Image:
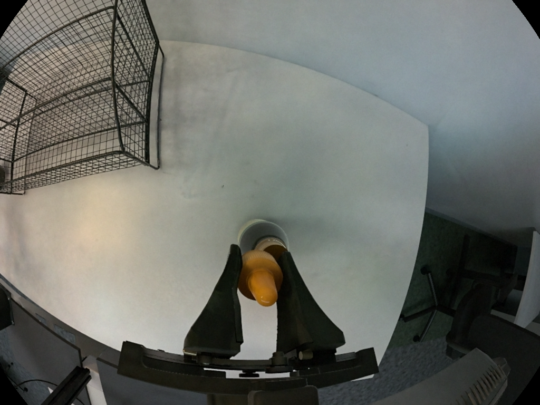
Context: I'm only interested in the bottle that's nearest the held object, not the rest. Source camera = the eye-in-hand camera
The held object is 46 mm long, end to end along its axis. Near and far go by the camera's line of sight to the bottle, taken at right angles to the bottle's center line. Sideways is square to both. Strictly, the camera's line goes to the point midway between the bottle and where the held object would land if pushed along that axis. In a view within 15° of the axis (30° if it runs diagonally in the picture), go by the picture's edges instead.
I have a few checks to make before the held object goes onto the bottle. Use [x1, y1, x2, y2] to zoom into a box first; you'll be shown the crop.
[200, 200, 330, 330]
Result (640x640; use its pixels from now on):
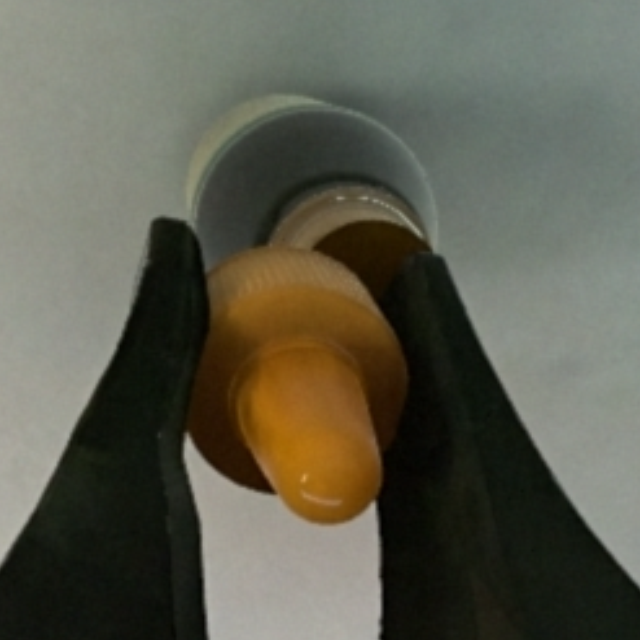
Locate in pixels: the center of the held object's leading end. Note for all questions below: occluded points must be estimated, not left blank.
[276, 346]
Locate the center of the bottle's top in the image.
[370, 294]
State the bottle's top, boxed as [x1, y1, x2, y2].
[293, 219, 445, 367]
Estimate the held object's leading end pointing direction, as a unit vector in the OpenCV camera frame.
[-0.20, -0.04, 0.98]
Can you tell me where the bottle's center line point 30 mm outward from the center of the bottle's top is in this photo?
[410, 341]
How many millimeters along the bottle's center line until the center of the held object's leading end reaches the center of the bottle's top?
19.4 mm
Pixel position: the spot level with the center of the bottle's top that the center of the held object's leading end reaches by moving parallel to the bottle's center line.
[264, 315]
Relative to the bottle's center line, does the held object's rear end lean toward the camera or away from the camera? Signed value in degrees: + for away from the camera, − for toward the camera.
5
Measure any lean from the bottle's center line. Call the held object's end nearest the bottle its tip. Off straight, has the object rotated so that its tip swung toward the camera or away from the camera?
Toward the camera
